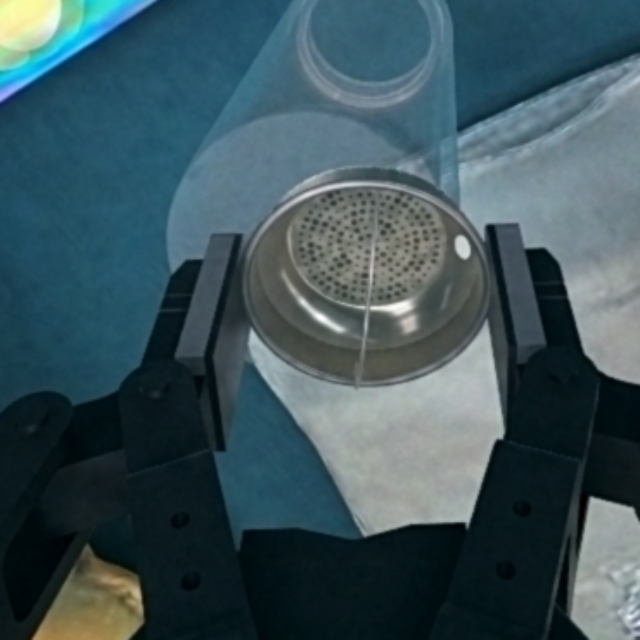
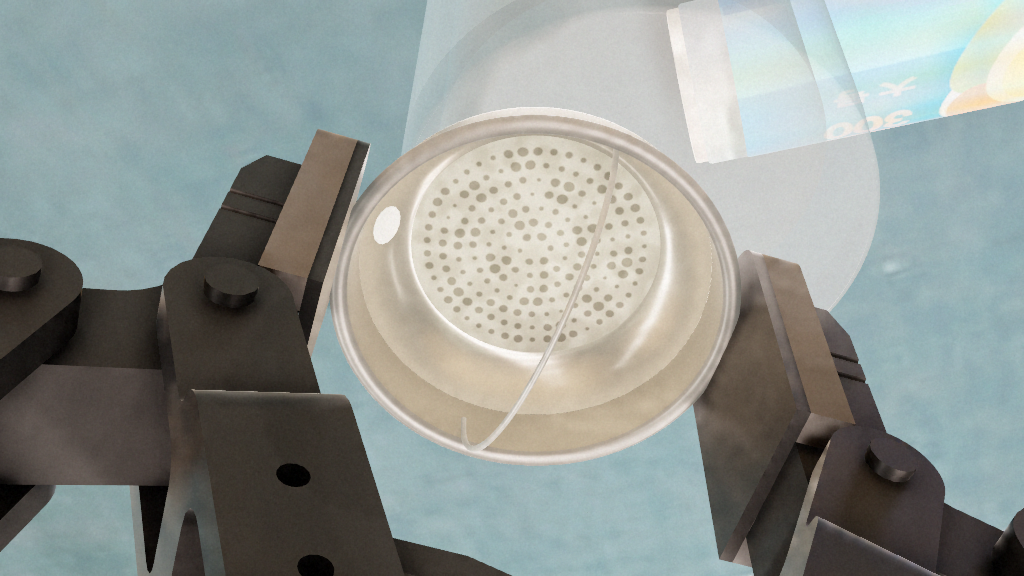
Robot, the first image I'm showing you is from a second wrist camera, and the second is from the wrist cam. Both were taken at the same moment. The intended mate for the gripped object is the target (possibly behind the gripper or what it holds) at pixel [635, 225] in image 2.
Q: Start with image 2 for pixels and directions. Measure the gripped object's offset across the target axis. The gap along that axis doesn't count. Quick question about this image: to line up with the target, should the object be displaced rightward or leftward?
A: It should be displaced rightward.

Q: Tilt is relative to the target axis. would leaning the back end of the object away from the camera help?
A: yes

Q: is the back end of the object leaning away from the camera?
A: no
